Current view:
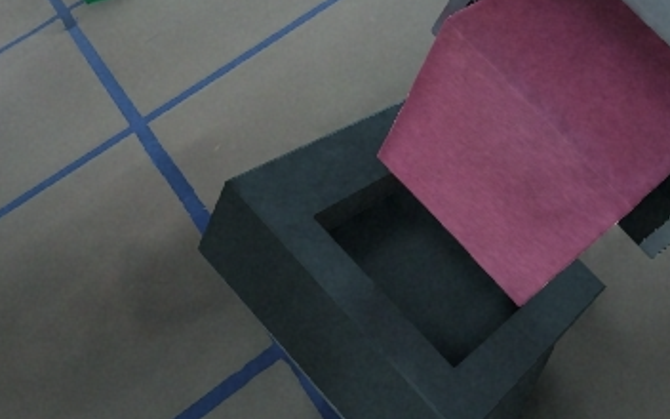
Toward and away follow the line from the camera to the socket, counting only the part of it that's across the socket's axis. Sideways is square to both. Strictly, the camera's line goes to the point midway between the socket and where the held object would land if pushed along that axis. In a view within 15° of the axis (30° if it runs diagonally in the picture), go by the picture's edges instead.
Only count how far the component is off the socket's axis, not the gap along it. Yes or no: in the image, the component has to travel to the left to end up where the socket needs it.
Yes
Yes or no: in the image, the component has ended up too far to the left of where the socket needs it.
No
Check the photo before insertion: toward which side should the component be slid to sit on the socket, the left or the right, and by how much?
The left, 3.5 mm
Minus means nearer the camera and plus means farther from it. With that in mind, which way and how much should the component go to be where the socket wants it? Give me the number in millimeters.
-4.5 mm
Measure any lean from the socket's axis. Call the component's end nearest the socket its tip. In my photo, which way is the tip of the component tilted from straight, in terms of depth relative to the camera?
Away from the camera
